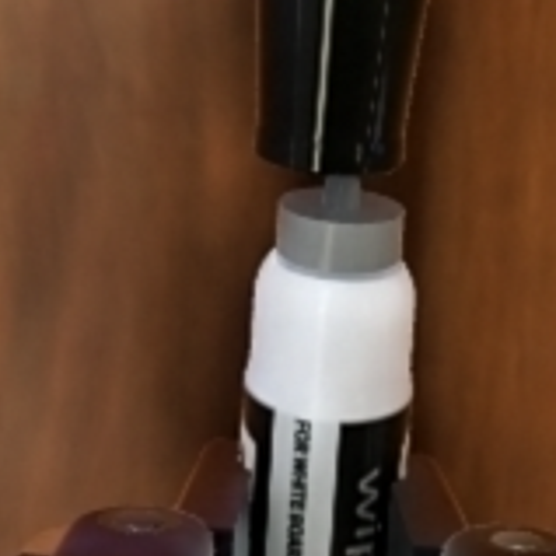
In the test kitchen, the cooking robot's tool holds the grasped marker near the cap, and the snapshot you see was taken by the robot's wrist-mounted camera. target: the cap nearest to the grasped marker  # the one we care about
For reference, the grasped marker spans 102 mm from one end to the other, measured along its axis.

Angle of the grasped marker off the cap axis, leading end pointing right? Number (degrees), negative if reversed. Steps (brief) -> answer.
Leading end at [344, 169]
30 mm back along its center line: [323, 447]
If it were straight, that would be at [319, 447]
The difference has a component of 4.3 px right
At about 9.52 px/mm, that's 4.3 / 9.52 = 0.5 mm
Its tail end leans asin(0.5 / 30) = 1° that way, so its leading end points left
Answer: -1

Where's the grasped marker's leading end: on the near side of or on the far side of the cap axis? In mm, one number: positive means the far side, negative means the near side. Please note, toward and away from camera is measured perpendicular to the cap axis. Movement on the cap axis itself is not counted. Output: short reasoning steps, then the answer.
Leading end at [344, 169], cap at [327, 156]
Gap along the axis ≈ 1.2 mm
Pushed straight in, it lands at [344, 158]
Its miss has a component of 0.8 px to the near side
Scale that way ≈ 2.42 px/mm
Offset = 0.8 / 2.42 = 0.3 mm
Answer: -0.3

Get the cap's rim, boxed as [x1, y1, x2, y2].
[259, 139, 395, 175]

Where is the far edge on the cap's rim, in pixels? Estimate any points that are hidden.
[329, 140]

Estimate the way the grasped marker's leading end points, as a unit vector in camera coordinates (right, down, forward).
[0.07, -0.99, -0.10]

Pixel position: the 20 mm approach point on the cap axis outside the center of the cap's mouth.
[311, 342]

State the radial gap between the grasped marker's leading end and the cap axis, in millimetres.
1.8 mm
